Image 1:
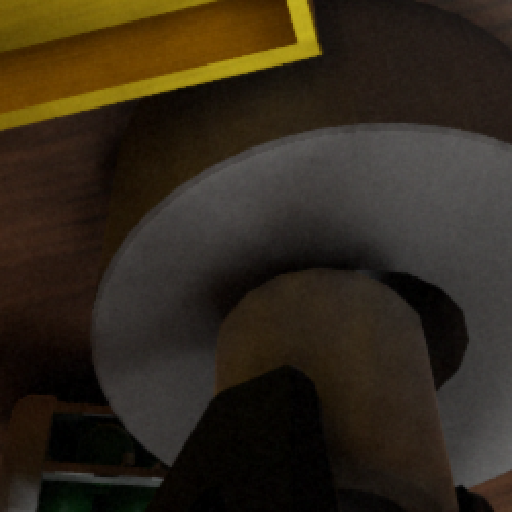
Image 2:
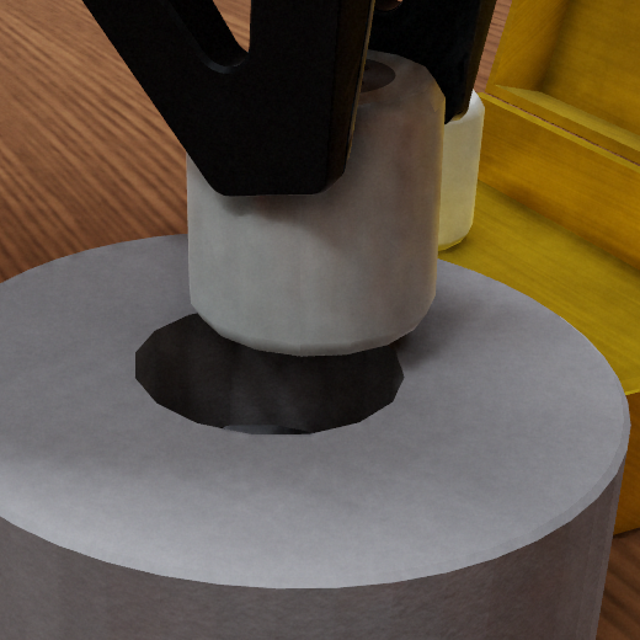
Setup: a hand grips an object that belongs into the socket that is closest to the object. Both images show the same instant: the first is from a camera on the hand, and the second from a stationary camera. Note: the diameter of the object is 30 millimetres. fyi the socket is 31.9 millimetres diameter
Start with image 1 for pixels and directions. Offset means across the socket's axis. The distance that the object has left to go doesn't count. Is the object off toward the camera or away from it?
toward
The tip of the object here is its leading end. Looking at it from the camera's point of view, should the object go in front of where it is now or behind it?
behind
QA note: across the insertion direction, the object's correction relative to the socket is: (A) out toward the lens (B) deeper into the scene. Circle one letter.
B
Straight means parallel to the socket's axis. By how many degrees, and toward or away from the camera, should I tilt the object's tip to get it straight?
2 degrees, away from the camera.
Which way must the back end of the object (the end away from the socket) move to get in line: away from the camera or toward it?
Toward it
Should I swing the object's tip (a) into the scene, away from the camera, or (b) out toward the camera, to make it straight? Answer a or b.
a
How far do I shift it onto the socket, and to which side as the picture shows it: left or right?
6.5 mm to the right
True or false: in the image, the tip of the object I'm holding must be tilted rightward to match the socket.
False
